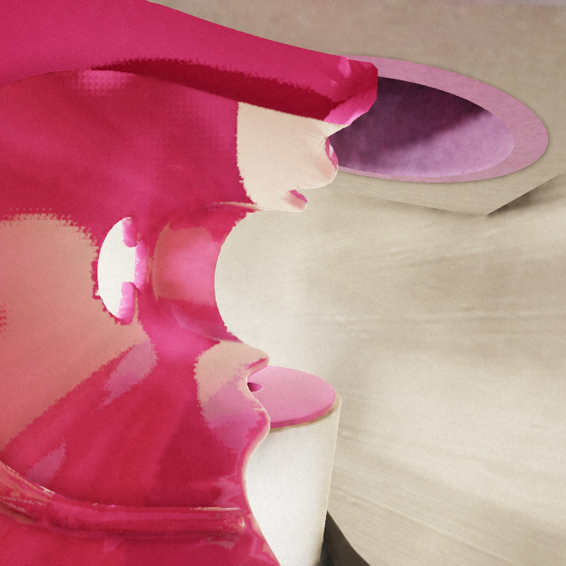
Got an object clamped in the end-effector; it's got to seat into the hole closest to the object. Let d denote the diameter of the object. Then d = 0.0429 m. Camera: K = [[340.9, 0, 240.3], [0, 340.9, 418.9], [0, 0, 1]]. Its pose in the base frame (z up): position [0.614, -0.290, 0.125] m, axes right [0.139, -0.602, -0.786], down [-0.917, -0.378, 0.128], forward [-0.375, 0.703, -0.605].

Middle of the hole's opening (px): (369, 139)
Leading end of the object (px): (246, 386)
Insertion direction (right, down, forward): [0.20, -0.87, -0.44]
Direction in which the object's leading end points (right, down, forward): [0.01, -0.91, -0.41]
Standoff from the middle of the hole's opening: 49.9 mm
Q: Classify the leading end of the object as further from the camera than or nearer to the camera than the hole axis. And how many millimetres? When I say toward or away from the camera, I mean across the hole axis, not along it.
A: Nearer, 7.1 mm
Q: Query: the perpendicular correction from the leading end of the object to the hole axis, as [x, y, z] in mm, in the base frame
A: [-0.4, -3.5, -13.1]
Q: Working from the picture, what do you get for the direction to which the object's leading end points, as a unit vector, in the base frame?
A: [0.99, 0.05, 0.13]
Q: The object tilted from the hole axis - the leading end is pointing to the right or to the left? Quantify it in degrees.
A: Left, 11.4°
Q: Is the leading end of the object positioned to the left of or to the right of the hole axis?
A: Left
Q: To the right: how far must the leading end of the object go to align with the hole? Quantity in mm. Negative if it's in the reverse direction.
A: 11.6
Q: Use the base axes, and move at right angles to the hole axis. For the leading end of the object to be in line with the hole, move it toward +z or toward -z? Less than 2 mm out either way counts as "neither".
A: -z
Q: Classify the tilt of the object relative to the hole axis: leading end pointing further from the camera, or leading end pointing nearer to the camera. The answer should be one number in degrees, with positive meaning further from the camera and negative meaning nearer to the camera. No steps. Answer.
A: 0.8
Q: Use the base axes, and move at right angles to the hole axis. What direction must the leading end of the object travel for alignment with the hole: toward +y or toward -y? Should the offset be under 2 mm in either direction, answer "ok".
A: -y
